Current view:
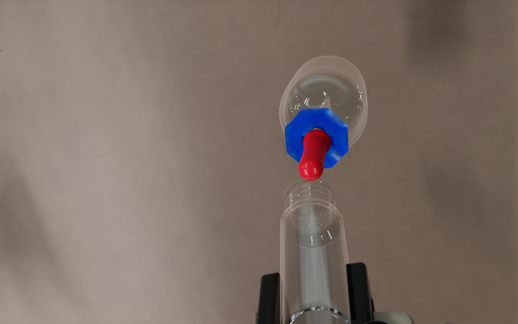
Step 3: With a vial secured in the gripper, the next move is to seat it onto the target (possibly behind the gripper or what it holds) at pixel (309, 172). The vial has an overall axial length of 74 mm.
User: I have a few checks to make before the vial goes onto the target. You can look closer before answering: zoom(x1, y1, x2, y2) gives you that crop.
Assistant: zoom(270, 130, 380, 240)
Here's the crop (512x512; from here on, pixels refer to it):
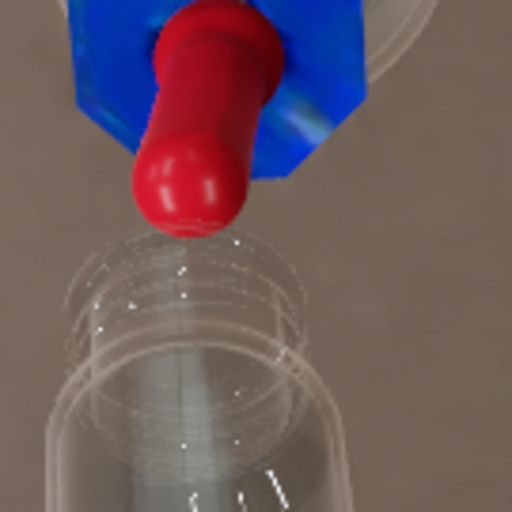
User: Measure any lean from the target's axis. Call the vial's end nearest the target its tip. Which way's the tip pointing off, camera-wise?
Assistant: Toward the camera.
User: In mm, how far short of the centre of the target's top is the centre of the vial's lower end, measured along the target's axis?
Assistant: 30.0 mm
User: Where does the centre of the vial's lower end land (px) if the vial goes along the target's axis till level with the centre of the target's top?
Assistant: (212, 185)
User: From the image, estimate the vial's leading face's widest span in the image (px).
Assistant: 244 px
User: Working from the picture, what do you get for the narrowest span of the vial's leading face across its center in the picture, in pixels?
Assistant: 184 px
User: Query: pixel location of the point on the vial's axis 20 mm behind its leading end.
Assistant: (194, 453)
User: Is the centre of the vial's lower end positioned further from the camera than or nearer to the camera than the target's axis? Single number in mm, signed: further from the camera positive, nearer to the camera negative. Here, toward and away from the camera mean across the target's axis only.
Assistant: -2.4
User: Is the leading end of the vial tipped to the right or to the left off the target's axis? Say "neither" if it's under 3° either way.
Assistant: Left
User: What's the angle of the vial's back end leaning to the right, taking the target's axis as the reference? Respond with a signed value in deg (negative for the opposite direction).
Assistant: +10
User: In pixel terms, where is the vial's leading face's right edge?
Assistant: (304, 324)
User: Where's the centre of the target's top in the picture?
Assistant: (185, 200)
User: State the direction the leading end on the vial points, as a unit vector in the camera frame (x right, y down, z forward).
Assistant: [0.03, -0.59, 0.80]
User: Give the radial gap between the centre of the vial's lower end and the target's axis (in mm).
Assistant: 3.4 mm
